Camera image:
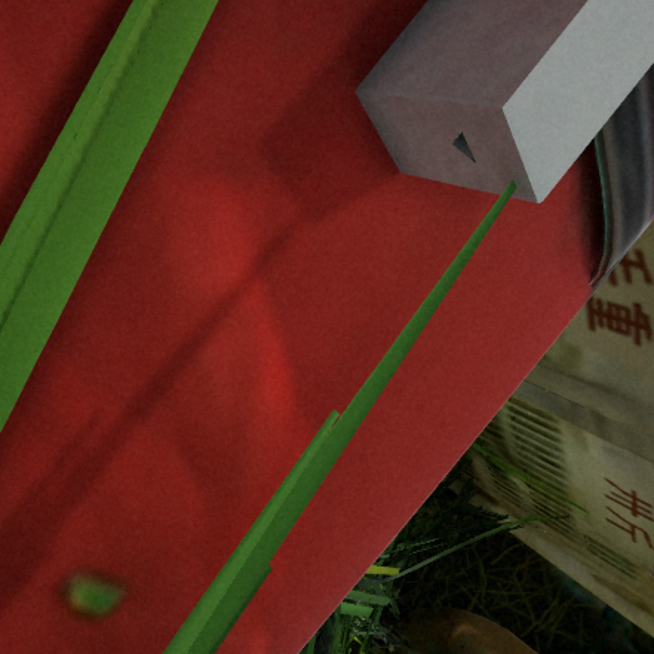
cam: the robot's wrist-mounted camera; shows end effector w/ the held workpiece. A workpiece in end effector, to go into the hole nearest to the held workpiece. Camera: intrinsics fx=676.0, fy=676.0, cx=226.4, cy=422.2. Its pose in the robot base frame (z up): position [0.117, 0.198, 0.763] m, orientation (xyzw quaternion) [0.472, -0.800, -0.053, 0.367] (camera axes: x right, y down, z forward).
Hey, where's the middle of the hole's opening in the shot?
(460, 145)
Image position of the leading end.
(513, 182)
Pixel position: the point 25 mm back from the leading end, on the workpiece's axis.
(414, 325)
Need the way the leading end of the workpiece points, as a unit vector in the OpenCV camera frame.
[0.58, -0.81, 0.06]
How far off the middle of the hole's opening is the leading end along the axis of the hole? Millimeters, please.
0.5 mm
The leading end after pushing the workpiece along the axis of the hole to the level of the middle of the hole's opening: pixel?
(515, 180)
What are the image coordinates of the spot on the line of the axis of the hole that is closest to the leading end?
(458, 148)
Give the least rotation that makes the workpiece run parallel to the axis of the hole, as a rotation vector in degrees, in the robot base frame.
[-4, -2, 0]
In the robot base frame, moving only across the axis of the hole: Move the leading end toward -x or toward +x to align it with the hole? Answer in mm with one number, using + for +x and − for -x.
4.9
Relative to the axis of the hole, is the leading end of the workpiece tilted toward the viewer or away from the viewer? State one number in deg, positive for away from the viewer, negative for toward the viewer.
3
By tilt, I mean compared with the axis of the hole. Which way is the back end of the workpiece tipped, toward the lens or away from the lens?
Toward the lens
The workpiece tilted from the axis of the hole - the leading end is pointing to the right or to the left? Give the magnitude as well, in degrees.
left, 3°
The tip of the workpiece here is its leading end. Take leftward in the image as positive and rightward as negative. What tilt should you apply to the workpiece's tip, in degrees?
-3°
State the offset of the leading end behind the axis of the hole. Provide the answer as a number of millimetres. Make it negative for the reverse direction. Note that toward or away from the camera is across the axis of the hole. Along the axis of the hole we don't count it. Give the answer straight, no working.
-1.4
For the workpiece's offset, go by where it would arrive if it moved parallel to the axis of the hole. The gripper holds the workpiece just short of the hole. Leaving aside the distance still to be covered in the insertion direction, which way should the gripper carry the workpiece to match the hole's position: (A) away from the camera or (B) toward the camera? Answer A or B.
A
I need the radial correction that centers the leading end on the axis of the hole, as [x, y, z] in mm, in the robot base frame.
[4.9, 2.0, -7.7]
